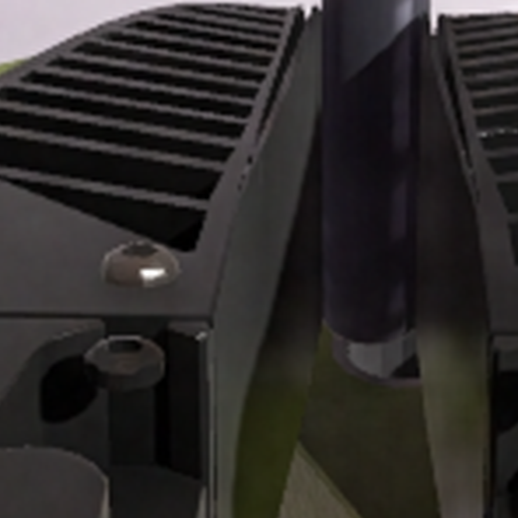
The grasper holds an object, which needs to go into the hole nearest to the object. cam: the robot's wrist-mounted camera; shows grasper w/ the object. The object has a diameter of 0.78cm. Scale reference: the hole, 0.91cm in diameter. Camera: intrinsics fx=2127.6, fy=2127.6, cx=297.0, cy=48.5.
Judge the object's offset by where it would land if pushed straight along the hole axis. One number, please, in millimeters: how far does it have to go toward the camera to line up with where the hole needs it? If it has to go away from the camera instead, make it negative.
-4.0 mm

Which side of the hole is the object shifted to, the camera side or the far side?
The camera side, 4.0 mm.

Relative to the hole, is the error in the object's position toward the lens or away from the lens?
Toward the lens

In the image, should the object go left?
No

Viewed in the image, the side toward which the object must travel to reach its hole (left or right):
Right
